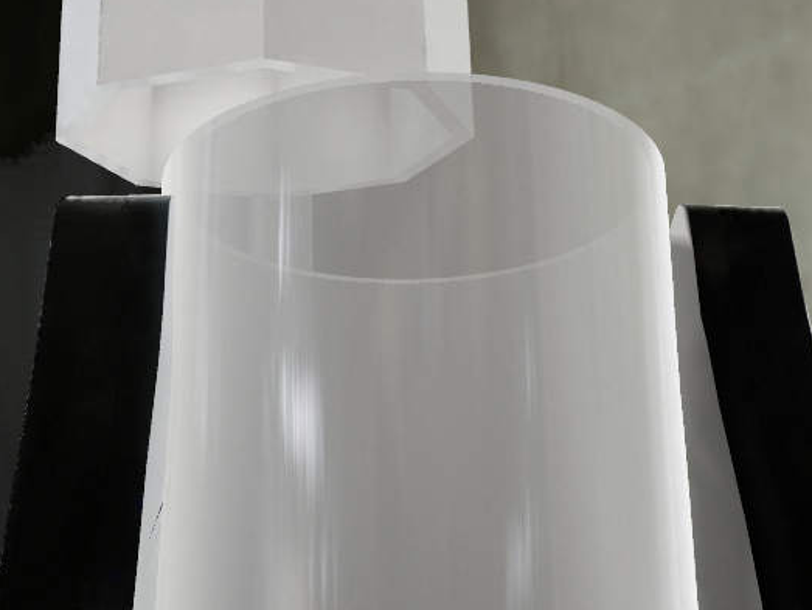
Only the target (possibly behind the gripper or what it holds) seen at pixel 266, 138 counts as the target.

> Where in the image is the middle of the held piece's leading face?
(414, 195)

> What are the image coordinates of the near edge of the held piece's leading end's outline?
(427, 71)

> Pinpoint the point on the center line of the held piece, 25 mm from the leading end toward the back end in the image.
(422, 549)

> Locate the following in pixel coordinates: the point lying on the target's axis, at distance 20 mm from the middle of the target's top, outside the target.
(267, 414)

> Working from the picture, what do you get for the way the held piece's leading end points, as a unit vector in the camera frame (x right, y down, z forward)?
[-0.03, -0.90, 0.43]

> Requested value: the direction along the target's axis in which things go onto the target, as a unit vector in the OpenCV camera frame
[-0.04, -0.95, 0.31]

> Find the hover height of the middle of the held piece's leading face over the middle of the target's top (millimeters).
4.7 mm

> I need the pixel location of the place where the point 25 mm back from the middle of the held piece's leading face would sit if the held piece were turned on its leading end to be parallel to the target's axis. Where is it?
(428, 554)

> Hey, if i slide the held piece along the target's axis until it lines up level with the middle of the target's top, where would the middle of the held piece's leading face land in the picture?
(412, 134)

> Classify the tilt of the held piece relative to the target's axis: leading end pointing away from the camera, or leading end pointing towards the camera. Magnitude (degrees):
Away, 7°

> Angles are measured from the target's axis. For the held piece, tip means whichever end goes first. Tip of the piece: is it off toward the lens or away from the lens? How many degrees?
Away from the lens, 7°

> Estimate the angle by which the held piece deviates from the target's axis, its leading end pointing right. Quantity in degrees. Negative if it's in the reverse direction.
1
